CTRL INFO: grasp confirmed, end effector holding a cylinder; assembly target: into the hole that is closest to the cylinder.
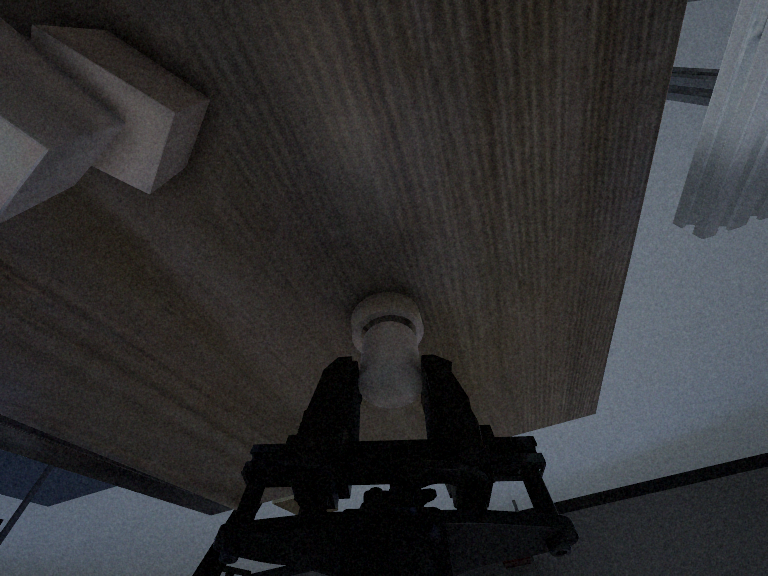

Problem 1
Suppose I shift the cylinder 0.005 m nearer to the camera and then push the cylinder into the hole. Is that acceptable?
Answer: No. That move goes the wrong way. Tilt the cylinder's back end 5 degrees to the right and 13 degrees further from the camera, pivoting on its leading end. Shift the cylinder 0.005 m further from the camera. Then guide it straight in.
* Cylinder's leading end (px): (389, 343)
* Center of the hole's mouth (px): (388, 336)
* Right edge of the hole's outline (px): (416, 331)
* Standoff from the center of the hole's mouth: 0.010 m
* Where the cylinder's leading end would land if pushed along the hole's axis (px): (387, 330)
